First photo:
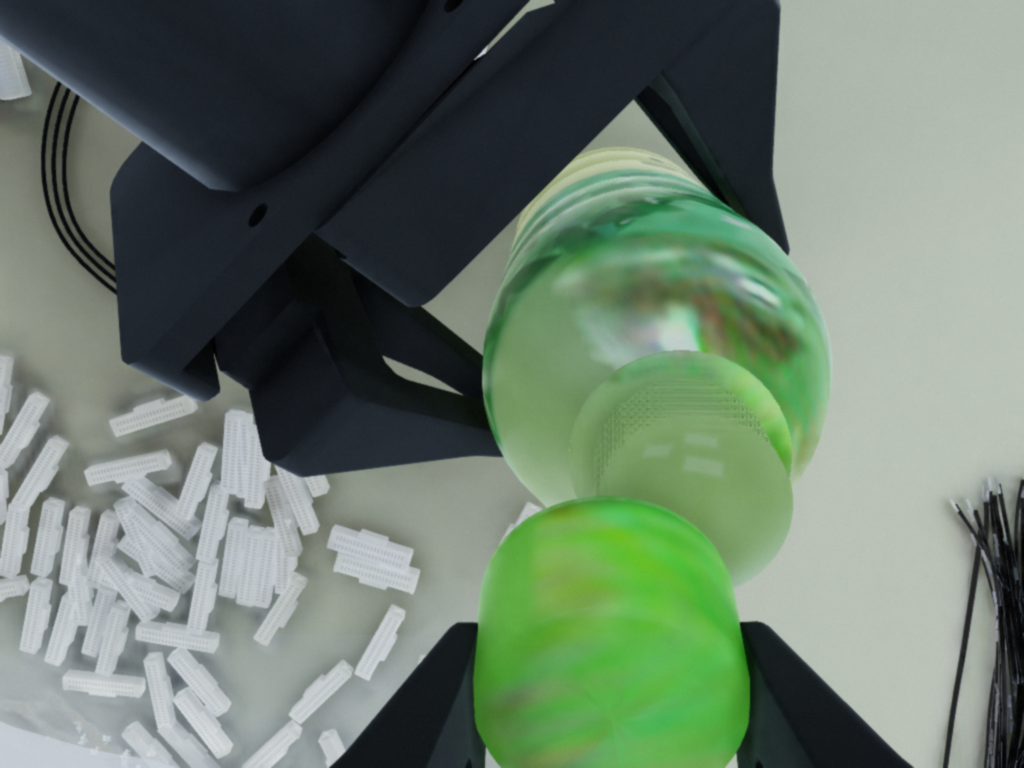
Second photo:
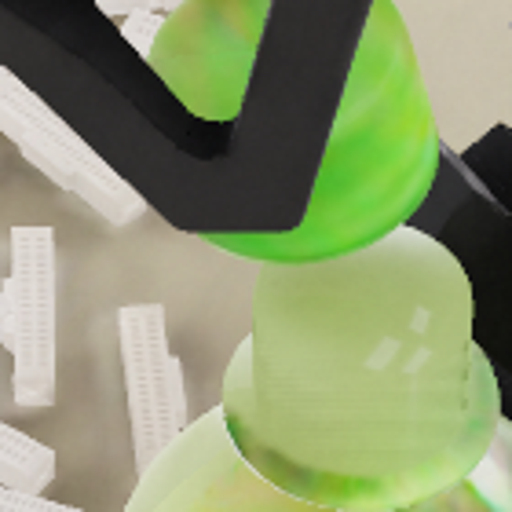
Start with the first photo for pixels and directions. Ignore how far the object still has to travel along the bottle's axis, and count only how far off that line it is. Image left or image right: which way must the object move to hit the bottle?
Image right
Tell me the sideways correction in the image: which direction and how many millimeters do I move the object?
Right, 12 mm
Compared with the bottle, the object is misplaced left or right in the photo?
Left
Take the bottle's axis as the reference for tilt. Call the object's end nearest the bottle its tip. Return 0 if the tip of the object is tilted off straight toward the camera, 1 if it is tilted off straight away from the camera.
0
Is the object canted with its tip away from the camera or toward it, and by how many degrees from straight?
Tip toward the camera, 11°
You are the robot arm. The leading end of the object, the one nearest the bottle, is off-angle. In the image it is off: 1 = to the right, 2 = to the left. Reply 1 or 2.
1
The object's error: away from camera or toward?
Away from the camera.
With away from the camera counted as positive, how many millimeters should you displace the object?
-7 mm
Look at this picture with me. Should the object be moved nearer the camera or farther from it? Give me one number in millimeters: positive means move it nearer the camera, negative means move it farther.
+7 mm
